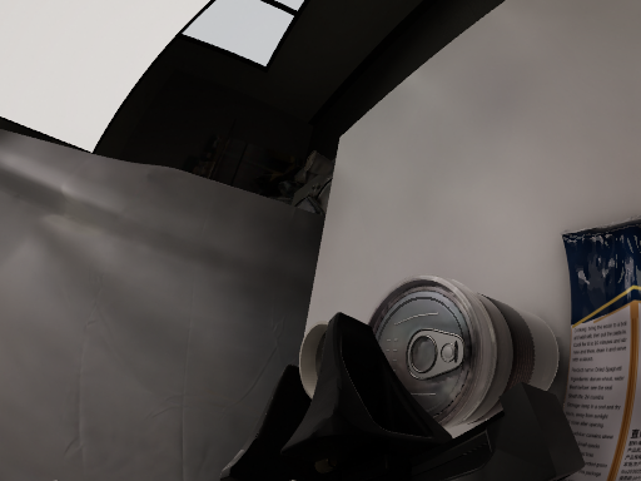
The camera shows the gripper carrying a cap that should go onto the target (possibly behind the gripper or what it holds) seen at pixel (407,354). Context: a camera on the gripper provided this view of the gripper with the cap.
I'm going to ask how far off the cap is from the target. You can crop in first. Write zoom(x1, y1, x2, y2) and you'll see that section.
zoom(210, 121, 570, 481)
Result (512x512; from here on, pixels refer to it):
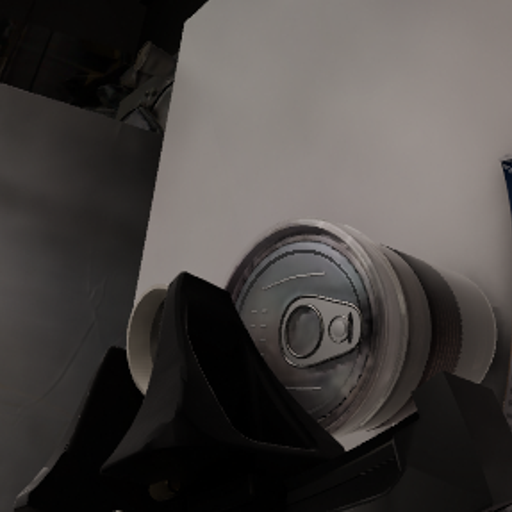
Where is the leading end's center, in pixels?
[183, 342]
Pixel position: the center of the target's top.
[281, 331]
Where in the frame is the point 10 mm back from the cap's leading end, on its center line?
[159, 342]
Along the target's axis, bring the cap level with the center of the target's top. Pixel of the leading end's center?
[215, 346]
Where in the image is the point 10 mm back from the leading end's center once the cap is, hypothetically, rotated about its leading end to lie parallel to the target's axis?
[158, 339]
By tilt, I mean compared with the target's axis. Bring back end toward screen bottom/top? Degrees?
Toward screen top, 6°
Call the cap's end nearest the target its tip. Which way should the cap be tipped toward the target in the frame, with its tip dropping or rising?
dropping
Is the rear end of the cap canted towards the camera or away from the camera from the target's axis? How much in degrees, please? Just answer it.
towards, 6°
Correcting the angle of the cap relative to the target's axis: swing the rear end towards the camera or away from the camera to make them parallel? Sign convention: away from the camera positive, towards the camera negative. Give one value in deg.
+6
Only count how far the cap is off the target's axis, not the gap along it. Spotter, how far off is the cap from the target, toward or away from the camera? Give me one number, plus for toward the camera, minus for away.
-32.0 mm
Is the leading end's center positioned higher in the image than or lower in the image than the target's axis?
lower
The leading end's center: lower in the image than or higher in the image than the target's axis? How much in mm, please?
lower, 7.3 mm
